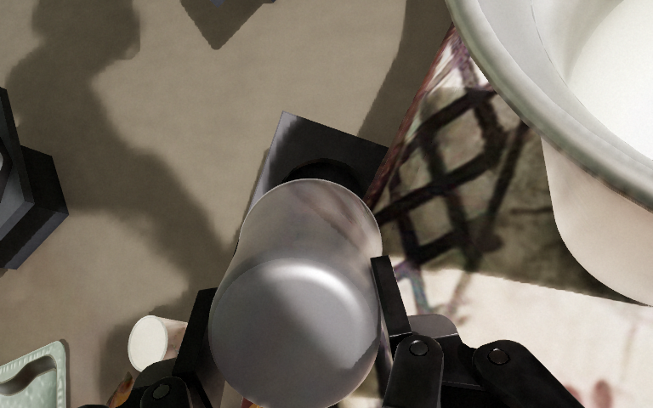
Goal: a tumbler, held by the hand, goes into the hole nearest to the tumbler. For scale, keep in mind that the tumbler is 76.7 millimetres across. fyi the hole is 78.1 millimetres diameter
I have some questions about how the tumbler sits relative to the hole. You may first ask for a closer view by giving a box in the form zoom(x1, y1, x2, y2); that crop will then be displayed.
zoom(180, 120, 460, 400)
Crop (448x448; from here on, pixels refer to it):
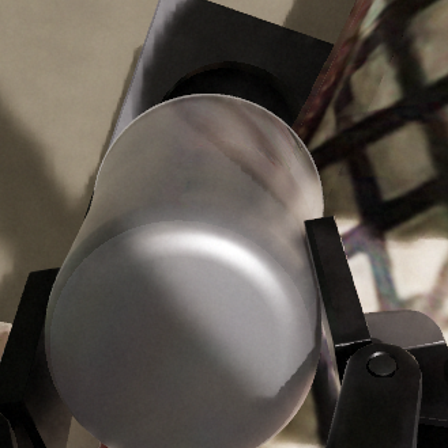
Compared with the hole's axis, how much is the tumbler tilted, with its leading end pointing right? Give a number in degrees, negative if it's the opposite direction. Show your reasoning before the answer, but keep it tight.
Leading end at [208, 207]
50 mm back along its center line: [199, 253]
If it were straight, that would be at [217, 226]
The difference has a component of 17.7 px left
At about 3.79 px/mm, that's 17.7 / 3.79 = 4.7 mm
Its rear end leans asin(4.7 / 50) = 5° that way, so its leading end points right
Answer: 5
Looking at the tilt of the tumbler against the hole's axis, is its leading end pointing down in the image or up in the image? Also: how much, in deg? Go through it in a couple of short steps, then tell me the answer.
Leading end at [208, 207]
50 mm back along its center line: [199, 253]
If it were straight, that would be at [217, 226]
The difference has a component of 27.2 px down in the image
At about 3.78 px/mm, that's 27.2 / 3.78 = 7.2 mm
Its rear end leans asin(7.2 / 50) = 8° that way, so its leading end points up in the image
Answer: up, 8 degrees
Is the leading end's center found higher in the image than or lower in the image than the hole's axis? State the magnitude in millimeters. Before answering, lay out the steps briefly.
Leading end at [208, 207], hole at [230, 140]
Gap along the axis ≈ 111.6 mm
Pushed straight in, it lands at [197, 185]
Its miss has a component of 45.0 px down in the image
Scale that way ≈ 2.02 px/mm
Offset = 45.0 / 2.02 = 22.3 mm
Answer: lower, 22.3 mm
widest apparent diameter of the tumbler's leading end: 229 px
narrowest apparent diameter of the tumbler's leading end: 221 px
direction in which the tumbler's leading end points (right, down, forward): [0.01, -0.14, 0.99]
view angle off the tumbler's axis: 14 degrees
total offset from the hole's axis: 27.5 mm
